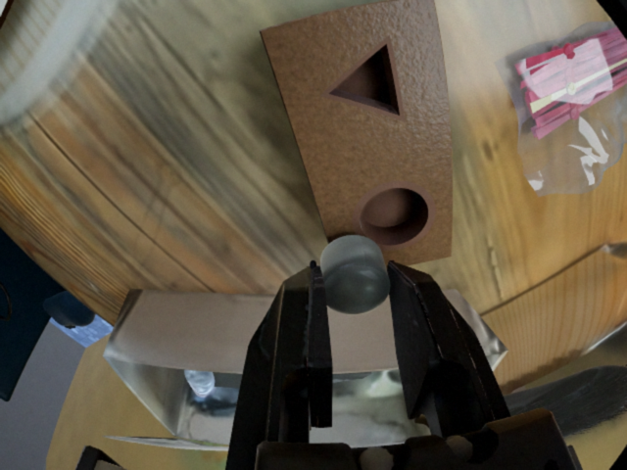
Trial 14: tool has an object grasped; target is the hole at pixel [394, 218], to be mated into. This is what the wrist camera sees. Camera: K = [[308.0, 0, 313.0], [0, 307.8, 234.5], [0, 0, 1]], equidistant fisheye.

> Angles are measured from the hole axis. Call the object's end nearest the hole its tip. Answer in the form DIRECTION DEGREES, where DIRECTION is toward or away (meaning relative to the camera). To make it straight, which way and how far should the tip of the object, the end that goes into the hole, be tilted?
toward 6.8
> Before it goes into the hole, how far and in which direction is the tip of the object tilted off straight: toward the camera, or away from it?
6.8° away from the camera
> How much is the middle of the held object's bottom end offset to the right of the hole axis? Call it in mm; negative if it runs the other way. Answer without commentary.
-17.4
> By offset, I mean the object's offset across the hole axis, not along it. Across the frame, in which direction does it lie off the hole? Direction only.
left
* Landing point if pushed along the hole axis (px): (350, 253)
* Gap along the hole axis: 3.8 mm
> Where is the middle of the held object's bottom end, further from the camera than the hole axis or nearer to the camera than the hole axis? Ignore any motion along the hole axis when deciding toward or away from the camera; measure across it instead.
Further
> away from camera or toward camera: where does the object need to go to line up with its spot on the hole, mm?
toward camera, 11.2 mm
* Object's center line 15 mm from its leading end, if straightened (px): (355, 293)
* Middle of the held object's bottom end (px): (351, 260)
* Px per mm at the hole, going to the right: 3.0
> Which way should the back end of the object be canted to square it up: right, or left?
It should be canted left.
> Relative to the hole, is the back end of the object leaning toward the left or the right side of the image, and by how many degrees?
Toward the right side, 1.7 degrees
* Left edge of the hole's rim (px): (360, 225)
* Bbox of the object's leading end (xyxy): [320, 234, 382, 284]
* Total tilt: 7.0 degrees
